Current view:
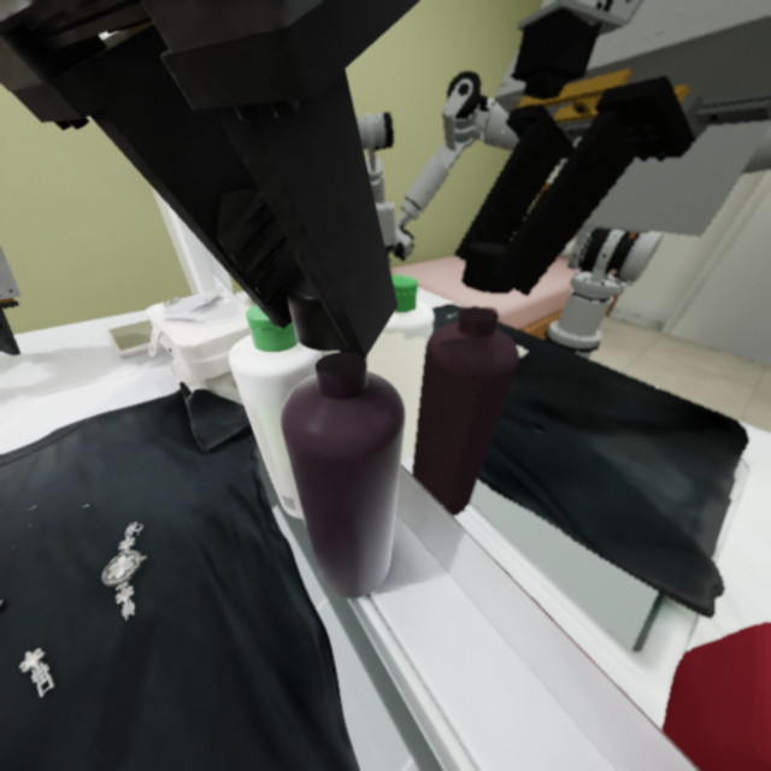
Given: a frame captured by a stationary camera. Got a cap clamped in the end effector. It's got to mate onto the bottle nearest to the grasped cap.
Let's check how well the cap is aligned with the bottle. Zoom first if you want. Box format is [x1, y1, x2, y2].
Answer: [260, 290, 390, 420]
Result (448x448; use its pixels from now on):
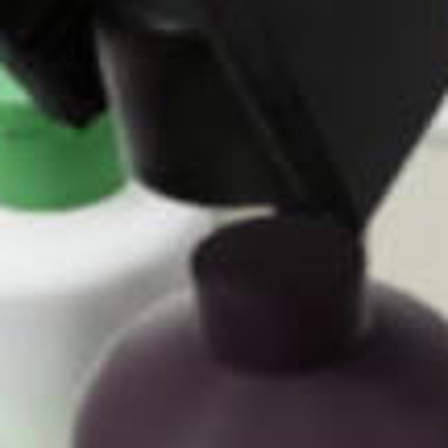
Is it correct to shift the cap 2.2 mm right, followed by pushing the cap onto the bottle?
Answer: No. Swing the cap's top 2° right and 3° away from the camera, pivoting on its lower end. Then make that move, and push it straight on.
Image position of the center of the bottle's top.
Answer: x=279, y=257
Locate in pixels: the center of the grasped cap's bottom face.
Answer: x=253, y=141
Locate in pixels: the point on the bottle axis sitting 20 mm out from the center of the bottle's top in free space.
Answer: x=269, y=132
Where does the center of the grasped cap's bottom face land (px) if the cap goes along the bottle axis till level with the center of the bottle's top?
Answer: x=264, y=259
